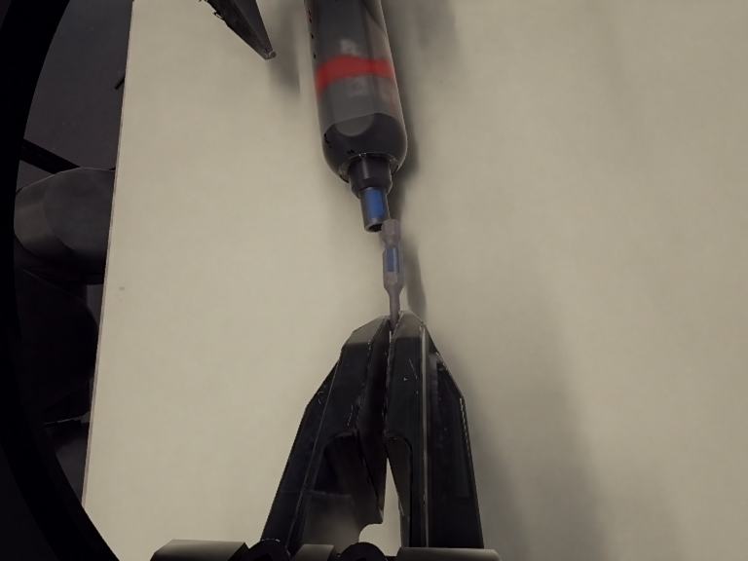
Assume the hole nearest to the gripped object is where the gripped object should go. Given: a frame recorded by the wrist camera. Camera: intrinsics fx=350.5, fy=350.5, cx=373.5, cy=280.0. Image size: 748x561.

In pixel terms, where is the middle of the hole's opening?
(377, 227)
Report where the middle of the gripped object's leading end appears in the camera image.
(390, 222)
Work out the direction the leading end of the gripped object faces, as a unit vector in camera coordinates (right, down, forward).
[-0.02, -0.91, 0.41]
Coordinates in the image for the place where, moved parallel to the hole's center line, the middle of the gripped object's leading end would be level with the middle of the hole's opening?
(390, 220)
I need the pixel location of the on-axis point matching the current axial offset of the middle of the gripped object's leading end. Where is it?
(378, 229)
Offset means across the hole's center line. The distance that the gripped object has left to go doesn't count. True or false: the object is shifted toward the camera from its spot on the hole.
True
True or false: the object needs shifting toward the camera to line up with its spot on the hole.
False
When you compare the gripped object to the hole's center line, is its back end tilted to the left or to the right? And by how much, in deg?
left, 6°
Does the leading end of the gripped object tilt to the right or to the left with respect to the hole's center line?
right
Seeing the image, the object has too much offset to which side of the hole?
The right
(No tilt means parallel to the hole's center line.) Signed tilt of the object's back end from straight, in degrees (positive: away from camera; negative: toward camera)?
-12°
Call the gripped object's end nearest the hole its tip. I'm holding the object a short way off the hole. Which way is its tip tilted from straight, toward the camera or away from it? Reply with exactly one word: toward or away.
away
